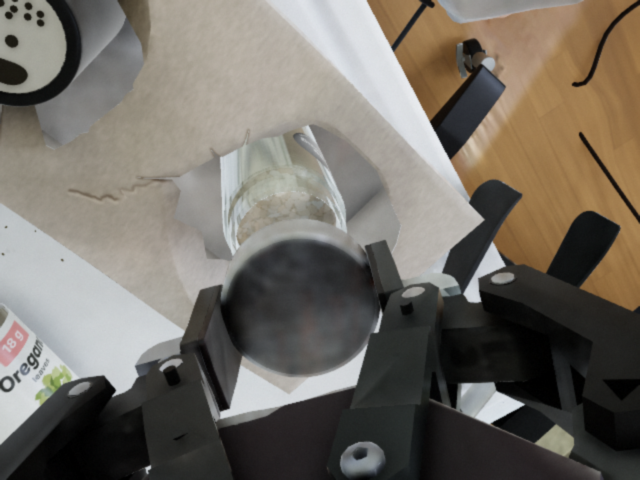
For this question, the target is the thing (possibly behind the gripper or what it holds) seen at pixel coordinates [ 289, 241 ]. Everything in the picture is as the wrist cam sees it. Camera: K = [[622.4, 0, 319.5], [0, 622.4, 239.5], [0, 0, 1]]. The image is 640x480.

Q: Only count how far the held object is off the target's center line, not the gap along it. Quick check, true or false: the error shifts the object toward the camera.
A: False

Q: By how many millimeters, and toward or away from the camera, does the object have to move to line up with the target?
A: 2.9 mm toward the camera.

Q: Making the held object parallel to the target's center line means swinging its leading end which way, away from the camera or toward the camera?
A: Toward

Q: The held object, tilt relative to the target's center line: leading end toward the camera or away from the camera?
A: Away

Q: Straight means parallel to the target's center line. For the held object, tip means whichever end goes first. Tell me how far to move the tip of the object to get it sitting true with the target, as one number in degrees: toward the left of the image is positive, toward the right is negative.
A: 5°

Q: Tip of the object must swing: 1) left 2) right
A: 1

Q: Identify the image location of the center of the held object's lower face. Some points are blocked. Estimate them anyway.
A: [300, 290]

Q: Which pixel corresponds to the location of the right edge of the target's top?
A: [347, 227]

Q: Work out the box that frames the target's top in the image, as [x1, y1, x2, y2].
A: [230, 187, 347, 290]

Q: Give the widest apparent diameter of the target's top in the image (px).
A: 118 px

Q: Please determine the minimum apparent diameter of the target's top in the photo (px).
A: 103 px

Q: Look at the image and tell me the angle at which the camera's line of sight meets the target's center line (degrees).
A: 28 degrees

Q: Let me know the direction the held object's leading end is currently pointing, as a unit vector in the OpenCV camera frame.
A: [-0.04, -0.33, 0.94]

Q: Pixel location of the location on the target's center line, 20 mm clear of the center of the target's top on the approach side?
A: [296, 271]

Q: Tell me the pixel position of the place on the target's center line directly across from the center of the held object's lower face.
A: [299, 282]

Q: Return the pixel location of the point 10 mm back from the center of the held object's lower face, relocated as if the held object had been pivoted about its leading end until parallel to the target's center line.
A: [304, 309]

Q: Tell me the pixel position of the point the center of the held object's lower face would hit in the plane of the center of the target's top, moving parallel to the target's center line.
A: [290, 248]

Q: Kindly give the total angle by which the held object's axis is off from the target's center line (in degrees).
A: 11 degrees
